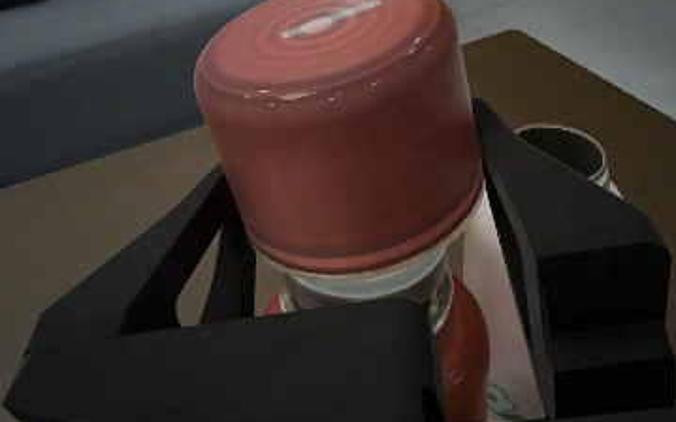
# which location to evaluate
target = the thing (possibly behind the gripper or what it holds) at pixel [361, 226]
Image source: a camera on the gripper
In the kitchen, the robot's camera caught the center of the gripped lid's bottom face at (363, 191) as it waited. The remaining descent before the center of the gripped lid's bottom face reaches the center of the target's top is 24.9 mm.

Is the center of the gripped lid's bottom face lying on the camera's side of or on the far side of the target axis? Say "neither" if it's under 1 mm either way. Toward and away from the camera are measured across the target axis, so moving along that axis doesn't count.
Camera's side

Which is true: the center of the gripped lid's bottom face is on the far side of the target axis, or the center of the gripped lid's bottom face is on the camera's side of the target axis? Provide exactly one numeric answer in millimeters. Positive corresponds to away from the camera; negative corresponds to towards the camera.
-14.0

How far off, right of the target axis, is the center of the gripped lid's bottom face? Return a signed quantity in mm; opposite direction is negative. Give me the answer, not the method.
1.1

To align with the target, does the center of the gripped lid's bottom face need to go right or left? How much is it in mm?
Left, 1.1 mm

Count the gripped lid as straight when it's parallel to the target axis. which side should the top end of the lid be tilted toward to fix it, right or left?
right

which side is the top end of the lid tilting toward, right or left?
left

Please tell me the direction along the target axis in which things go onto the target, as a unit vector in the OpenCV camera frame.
[0.06, 0.84, 0.54]

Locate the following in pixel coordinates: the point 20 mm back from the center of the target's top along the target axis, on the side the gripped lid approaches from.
(357, 174)

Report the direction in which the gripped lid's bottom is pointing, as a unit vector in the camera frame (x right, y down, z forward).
[0.22, 0.83, 0.52]

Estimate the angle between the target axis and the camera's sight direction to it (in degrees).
48°

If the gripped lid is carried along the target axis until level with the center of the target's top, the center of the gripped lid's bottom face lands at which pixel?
(367, 260)
